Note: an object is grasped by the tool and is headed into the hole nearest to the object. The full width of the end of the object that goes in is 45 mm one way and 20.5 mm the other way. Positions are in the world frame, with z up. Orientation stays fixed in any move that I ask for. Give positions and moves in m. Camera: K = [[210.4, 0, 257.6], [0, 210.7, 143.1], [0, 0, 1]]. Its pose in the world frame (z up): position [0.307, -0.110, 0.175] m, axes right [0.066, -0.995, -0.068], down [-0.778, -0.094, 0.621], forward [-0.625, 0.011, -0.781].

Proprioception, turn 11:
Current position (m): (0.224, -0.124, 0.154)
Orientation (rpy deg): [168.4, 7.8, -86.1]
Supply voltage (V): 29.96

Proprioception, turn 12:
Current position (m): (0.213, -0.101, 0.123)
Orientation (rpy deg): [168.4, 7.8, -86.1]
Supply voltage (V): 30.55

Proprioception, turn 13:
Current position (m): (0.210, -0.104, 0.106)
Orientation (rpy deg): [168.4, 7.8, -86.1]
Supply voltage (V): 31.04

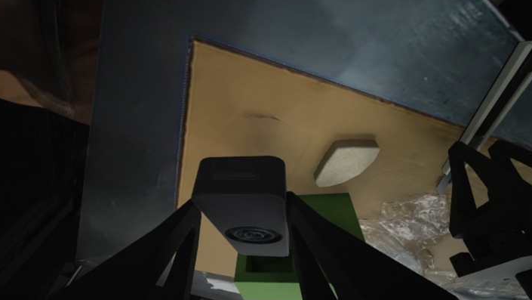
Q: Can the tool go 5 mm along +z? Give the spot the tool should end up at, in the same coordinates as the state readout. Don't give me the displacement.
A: (0.210, -0.104, 0.111)
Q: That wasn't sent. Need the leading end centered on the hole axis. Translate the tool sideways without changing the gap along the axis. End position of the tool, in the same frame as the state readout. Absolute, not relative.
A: (0.210, -0.104, 0.108)
